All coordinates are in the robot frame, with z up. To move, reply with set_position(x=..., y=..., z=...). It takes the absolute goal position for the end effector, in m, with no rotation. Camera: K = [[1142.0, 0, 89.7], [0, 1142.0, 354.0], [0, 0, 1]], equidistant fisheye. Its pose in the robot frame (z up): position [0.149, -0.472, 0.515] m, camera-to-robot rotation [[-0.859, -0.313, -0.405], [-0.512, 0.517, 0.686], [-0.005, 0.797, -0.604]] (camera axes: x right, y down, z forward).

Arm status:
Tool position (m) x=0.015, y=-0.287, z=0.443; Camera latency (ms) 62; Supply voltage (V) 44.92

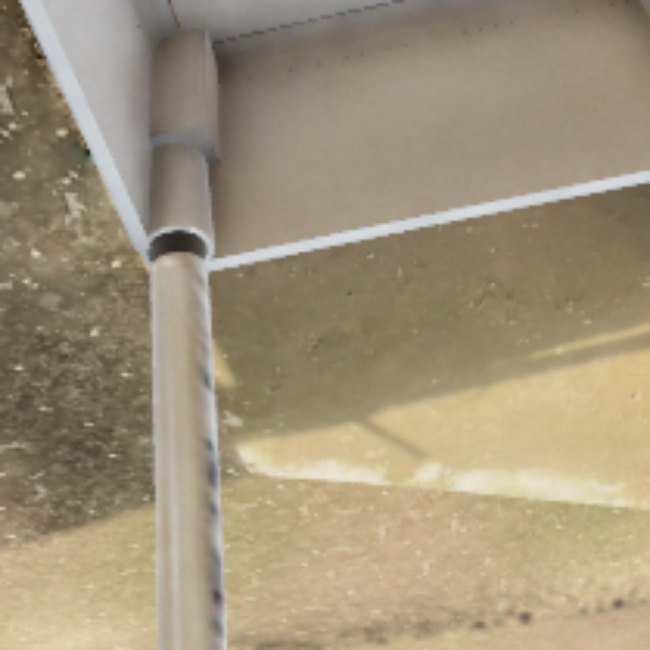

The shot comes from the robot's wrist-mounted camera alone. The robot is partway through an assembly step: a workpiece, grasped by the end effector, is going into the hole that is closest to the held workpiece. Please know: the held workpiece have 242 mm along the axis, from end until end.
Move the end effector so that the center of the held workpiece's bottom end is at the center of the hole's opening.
set_position(x=0.017, y=-0.290, z=0.440)
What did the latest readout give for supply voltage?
44.92 V
